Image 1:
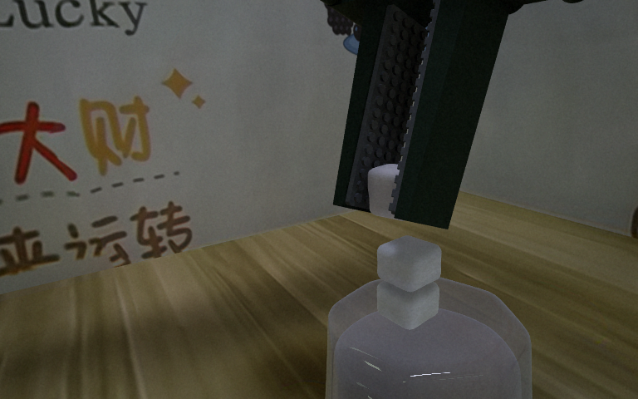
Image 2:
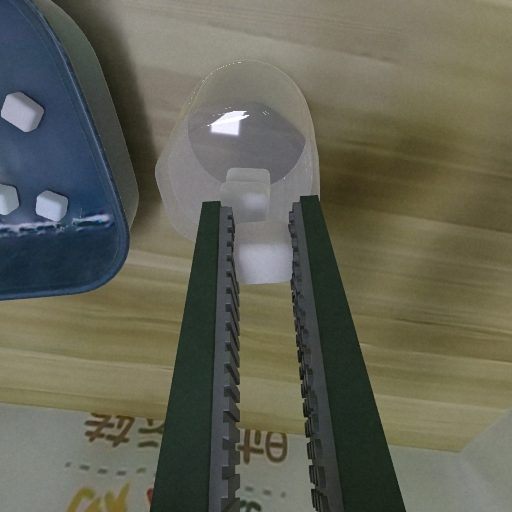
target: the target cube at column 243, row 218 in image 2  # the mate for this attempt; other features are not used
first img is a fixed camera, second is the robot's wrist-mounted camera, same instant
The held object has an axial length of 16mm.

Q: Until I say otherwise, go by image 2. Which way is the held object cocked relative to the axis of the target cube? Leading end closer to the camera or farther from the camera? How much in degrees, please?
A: Farther, 1°

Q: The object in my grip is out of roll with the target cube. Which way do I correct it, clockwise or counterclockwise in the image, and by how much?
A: Clockwise, by 7°.

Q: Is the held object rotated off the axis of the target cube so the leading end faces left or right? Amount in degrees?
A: Left, 1°

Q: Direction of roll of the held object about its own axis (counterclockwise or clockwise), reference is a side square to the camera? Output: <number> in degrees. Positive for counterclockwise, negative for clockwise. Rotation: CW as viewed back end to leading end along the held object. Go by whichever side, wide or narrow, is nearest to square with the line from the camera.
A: 2

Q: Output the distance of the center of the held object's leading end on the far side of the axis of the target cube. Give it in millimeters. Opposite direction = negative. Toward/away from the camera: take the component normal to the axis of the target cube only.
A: 1.4

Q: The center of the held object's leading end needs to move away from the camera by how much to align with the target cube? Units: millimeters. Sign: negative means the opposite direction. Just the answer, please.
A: -1.4
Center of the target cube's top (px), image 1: (408, 244)
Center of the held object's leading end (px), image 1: (397, 214)
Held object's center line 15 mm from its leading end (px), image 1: (395, 171)
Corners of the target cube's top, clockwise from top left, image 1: (376, 244), (407, 232), (442, 244), (410, 257)
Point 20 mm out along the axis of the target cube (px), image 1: (408, 184)
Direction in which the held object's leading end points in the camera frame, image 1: [0.09, 0.96, 0.27]
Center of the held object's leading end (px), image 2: (262, 236)
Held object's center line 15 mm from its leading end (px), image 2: (263, 265)
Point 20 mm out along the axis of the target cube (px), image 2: (239, 253)
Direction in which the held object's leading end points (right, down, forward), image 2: [-0.01, -0.56, 0.83]
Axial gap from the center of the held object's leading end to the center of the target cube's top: 8.3 mm
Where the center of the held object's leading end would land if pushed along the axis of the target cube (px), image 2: (262, 223)
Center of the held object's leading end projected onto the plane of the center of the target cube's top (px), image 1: (397, 238)
